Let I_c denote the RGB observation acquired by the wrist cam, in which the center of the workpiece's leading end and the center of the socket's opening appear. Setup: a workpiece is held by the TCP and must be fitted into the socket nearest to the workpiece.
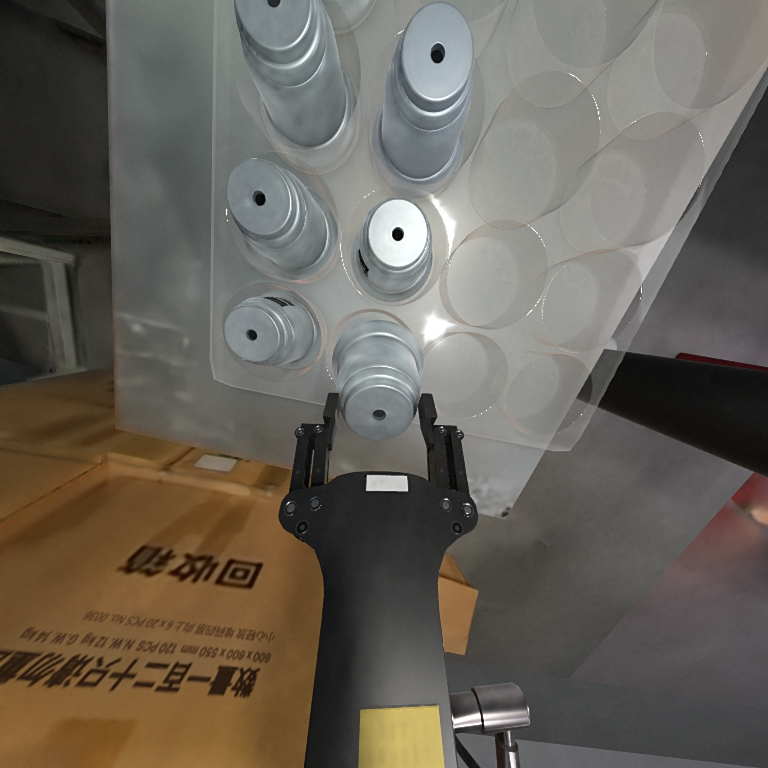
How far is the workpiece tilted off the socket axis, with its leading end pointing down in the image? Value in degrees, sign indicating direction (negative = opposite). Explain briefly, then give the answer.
Leading end at [378, 365]
50 mm back along its center line: [378, 391]
If it were straight, that would be at [378, 378]
The difference has a component of 13.4 px down in the image
At about 1.18 px/mm, that's 13.4 / 1.18 = 11.4 mm
Its back end leans asin(11.4 / 50) = 13° that way, so its leading end points up in the image
Final answer: -13
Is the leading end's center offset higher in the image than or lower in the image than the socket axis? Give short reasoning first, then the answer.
Leading end at [378, 365], socket at [371, 357]
Gap along the axis ≈ 19.2 mm
Pushed straight in, it lands at [378, 361]
Its miss has a component of 4.2 px down in the image
Scale that way ≈ 0.91 px/mm
Offset = 4.2 / 0.91 = 4.6 mm
Final answer: lower
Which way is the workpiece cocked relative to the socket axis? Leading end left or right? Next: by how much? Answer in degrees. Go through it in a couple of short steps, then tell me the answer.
Leading end at [378, 365]
50 mm back along its center line: [378, 391]
If it were straight, that would be at [378, 378]
The difference has a component of 0.3 px right
At about 1.24 px/mm, that's 0.3 / 1.24 = 0.2 mm
Its back end leans asin(0.2 / 50) = 0° that way
Final answer: 0°
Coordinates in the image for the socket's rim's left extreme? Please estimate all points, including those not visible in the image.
[324, 357]
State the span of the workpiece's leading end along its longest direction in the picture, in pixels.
91
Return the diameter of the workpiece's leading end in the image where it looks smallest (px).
83
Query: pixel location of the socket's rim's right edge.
[418, 357]
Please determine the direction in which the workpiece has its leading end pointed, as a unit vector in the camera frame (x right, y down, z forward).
[-0.03, -0.50, 0.87]
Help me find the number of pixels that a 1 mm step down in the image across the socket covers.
0.9
